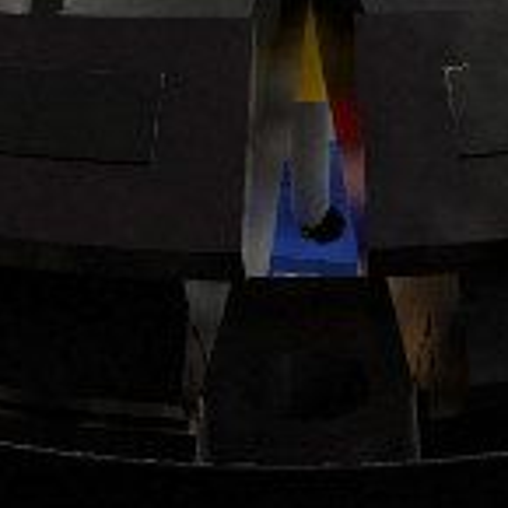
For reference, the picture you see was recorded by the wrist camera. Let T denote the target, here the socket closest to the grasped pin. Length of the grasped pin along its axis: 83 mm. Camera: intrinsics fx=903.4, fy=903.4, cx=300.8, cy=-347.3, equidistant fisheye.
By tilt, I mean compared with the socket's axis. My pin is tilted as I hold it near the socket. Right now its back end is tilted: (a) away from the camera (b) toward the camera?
a
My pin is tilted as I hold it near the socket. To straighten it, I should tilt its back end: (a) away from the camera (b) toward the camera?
b
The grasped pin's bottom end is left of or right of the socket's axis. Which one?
Left
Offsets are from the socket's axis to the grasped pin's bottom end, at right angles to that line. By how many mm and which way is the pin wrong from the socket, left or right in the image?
2.4 mm left
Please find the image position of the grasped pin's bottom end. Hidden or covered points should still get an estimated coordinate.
x=310, y=219
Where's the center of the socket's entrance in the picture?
x=322, y=224
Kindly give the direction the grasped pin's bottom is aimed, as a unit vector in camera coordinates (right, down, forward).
[0.02, 0.90, 0.43]
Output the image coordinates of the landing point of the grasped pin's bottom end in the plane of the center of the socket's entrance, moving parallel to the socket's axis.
x=310, y=221
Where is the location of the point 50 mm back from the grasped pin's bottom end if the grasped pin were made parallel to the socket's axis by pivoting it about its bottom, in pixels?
x=302, y=81
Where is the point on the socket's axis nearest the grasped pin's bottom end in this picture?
x=322, y=222
